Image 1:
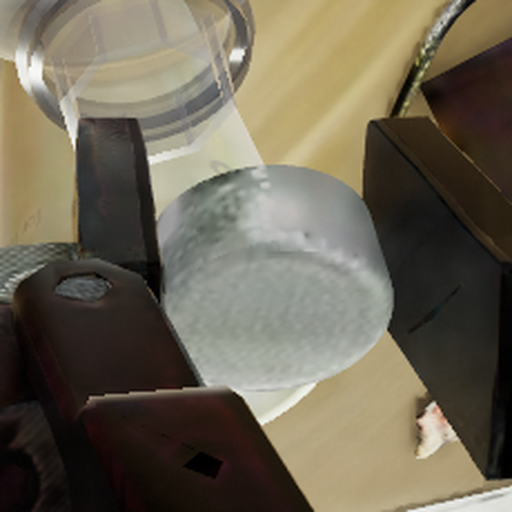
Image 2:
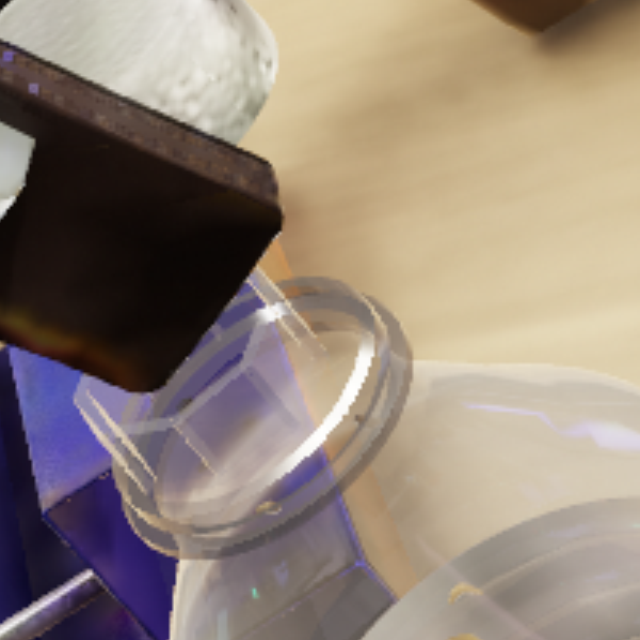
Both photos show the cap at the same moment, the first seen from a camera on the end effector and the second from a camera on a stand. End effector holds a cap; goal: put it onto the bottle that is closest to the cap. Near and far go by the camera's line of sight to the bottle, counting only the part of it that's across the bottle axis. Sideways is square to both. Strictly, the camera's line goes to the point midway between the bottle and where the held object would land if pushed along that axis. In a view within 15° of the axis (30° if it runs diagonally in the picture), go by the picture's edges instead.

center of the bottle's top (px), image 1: (149, 105)
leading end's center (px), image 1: (259, 243)
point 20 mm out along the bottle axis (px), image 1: (185, 241)
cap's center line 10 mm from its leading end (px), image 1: (276, 319)
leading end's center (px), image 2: (147, 119)
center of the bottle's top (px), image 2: (175, 345)
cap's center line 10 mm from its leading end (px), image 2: (85, 40)
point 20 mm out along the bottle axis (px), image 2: (44, 187)
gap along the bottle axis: 14.8 mm
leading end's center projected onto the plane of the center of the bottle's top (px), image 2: (237, 234)
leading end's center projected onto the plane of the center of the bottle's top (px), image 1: (229, 146)

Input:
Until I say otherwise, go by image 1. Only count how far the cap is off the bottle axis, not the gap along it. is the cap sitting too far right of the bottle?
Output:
yes

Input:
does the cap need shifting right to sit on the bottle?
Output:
no

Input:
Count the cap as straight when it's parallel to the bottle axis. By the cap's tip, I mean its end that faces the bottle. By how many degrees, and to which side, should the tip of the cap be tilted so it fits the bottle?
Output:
4° to the left

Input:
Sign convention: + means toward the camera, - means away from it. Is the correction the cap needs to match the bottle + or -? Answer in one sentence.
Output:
The correction is +.

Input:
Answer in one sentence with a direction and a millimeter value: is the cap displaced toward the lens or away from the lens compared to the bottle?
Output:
It is displaced 10.6 mm away from the lens.

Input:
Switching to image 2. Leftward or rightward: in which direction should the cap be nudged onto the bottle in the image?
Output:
Leftward
